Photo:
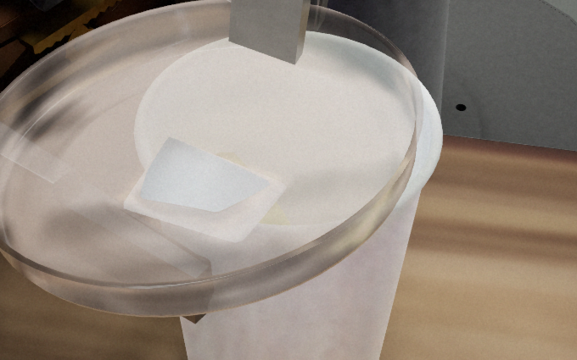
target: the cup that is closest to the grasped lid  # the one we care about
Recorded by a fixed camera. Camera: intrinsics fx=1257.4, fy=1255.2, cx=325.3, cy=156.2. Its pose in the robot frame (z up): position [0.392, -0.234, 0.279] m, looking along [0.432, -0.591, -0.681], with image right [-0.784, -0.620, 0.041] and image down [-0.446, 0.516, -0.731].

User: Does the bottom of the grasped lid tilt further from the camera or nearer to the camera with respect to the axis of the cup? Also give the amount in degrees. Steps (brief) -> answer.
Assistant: Bottom at (202, 164)
10 mm back along its center line: (193, 126)
If it were straight, that would be at (201, 128)
The difference has a component of 2.3 px further from the camera
At about 3.35 px/mm, that's 2.3 / 3.35 = 0.7 mm
Its top leans asin(0.7 / 10) = 4° that way, so its bottom points nearer to the camera
=> 4° nearer

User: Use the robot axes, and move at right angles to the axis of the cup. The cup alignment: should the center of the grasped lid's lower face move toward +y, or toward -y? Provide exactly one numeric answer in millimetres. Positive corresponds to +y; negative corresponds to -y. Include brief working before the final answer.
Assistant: Move to the right ≈ 18.6 mm, along [-0.76, -0.66, 0.00]
Move further from the camera ≈ 29.5 mm, along [0.66, -0.76, 0.00]
y: 18.6 × -0.66 + 29.5 × -0.76 = -34.7 mm
=> -34.7

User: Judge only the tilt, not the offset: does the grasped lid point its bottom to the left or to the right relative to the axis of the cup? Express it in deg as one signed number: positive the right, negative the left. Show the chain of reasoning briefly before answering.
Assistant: Bottom at (202, 164)
10 mm back along its center line: (193, 126)
If it were straight, that would be at (201, 128)
The difference has a component of 7.8 px to the left
At about 5.07 px/mm, that's 7.8 / 5.07 = 1.5 mm
Its top leans asin(1.5 / 10) = 9° that way, so its bottom points to the right
=> 9

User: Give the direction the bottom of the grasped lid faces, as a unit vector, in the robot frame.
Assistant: [-0.16, -0.05, -0.99]

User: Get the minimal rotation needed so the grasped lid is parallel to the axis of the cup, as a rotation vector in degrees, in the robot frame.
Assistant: [3, -9, 0]

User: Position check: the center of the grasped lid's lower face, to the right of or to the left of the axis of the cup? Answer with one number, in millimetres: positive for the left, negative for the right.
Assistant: 18.6

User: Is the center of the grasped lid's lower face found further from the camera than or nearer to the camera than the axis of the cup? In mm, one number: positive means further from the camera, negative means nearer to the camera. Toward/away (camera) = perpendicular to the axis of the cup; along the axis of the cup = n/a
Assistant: -29.5

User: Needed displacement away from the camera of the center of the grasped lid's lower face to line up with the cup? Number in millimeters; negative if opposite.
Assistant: 29.5

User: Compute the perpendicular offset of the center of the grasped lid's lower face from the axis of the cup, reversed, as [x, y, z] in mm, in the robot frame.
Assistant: [5.3, -34.5, 0.0]

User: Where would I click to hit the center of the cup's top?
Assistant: (289, 120)

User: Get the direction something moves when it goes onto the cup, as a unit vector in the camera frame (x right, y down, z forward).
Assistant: [-0.04, 0.73, 0.68]

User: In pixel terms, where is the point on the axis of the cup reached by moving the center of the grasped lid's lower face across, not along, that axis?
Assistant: (290, 73)

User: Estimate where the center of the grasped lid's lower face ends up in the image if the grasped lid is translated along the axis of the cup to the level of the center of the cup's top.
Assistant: (204, 213)
